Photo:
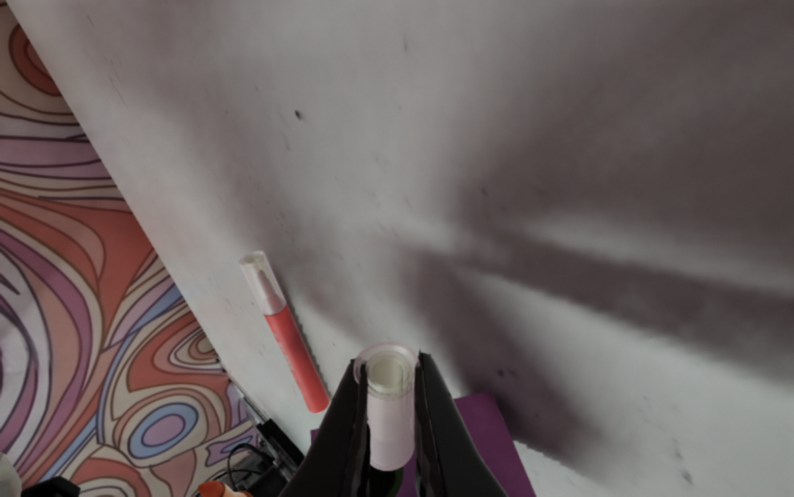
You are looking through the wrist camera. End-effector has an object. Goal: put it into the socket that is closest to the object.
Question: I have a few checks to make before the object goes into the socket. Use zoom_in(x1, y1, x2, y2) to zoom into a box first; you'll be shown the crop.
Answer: zoom_in(290, 297, 490, 497)
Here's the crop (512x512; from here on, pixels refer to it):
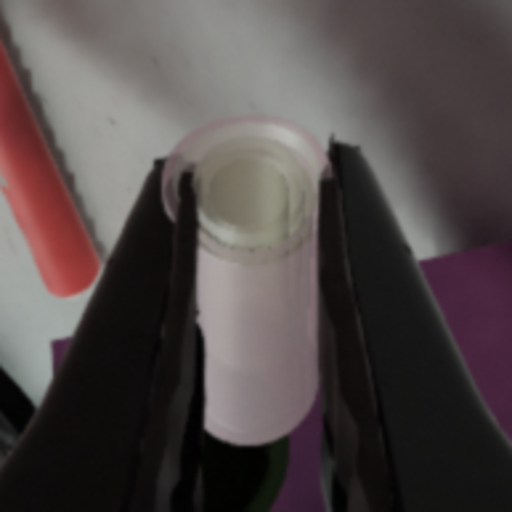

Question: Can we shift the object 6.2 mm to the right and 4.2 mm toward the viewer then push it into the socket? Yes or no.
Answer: No. That move goes the wrong way. Tilt the object's tail end 3° toward the viewer, pivoting on its leading end. Move the object 6.2 mm to the left and 4.2 mm toward the viewer. Then guide it straight in.

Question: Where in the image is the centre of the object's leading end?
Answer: [249, 372]

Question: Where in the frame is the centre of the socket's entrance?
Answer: [198, 445]

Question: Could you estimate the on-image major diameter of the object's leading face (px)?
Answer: 141 px

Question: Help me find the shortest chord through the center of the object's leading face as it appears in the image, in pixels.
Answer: 137 px

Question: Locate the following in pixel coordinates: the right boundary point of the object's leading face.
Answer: [318, 365]

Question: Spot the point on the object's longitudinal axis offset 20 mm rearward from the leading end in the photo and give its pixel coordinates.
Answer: [249, 278]

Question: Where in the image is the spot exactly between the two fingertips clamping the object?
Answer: [253, 192]

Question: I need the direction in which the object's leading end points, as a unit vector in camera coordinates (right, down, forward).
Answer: [-0.01, 0.77, 0.64]

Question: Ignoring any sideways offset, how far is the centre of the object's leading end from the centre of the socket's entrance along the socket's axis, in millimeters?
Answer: 8.2 mm

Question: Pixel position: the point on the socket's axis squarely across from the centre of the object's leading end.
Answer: [195, 418]

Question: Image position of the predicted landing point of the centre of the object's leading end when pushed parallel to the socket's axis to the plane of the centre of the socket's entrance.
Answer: [250, 401]
